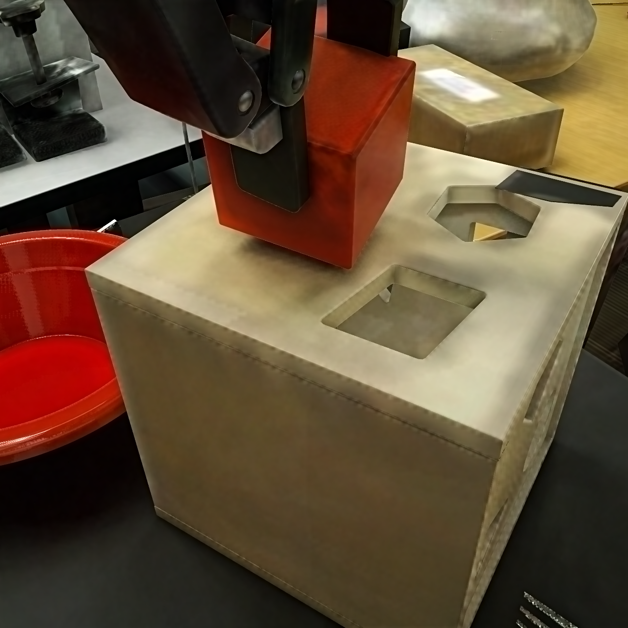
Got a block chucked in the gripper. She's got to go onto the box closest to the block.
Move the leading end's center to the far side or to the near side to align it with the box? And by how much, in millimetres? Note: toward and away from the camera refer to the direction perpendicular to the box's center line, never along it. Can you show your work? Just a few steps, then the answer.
Leading end at [312, 201], box at [374, 227]
Gap along the axis ≈ 11.2 mm
Pushed straight on, it lands at [313, 229]
Its miss has a component of 2.5 px to the near side
Scale that way ≈ 1.54 px/mm
Offset = 2.5 / 1.54 = 1.6 mm
Answer: far side, 1.6 mm
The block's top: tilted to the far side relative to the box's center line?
no
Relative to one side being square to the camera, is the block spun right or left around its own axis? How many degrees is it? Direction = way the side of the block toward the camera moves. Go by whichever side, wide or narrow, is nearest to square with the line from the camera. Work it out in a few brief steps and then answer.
Across its leading end, its midline runs from [251, 181] to [378, 222]
Square to the camera, that would run from [242, 203] to [383, 199]
So it's rolled about 27° left
Answer: left, 27°
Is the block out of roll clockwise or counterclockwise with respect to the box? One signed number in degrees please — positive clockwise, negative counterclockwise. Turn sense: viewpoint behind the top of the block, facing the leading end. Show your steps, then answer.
Across its leading end, its midline runs from [251, 181] to [378, 222]
Matched to the box, that would run from [254, 176] to [375, 227]
So it's rolled about 6° counterclockwise
Answer: -6
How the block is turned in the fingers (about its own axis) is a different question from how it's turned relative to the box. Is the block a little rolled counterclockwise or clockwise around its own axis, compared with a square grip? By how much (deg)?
counterclockwise, 7°
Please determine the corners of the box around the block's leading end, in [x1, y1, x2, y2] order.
[217, 141, 403, 272]
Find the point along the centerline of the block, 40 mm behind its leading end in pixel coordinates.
[310, 101]
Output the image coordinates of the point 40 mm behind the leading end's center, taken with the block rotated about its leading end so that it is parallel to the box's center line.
[310, 83]
